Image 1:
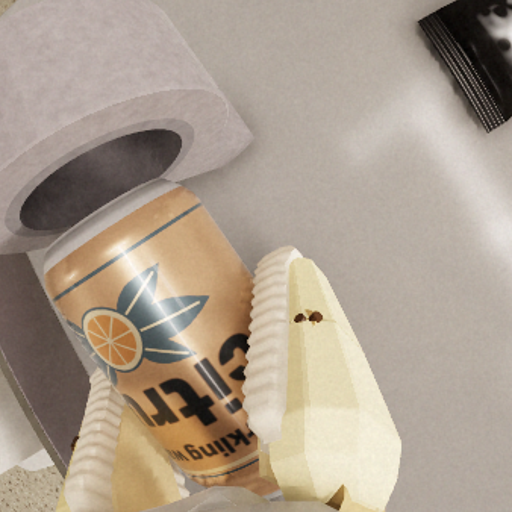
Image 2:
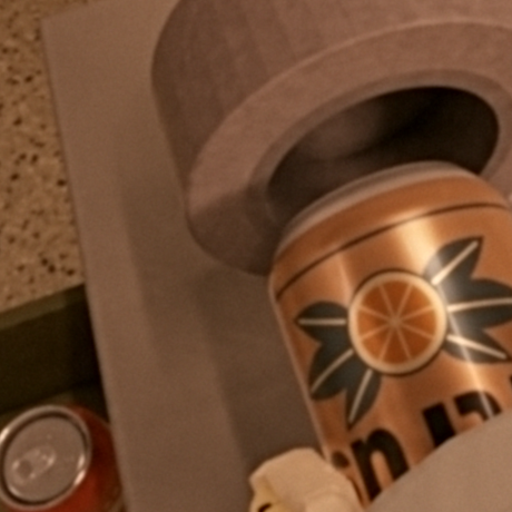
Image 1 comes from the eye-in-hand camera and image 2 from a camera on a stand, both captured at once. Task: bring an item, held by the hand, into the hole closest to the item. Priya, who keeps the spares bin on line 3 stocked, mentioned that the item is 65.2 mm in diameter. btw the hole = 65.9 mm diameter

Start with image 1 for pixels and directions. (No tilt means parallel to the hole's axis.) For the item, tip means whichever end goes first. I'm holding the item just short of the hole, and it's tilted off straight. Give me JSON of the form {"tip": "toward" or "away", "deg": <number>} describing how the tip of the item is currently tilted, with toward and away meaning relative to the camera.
{"tip": "toward", "deg": 9}
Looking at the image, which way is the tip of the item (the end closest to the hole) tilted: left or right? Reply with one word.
left
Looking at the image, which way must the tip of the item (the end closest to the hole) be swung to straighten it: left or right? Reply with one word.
right
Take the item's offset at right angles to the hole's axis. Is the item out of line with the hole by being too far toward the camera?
No
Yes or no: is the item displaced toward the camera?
No
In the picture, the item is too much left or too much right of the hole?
Too much left
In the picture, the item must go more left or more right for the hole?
More right
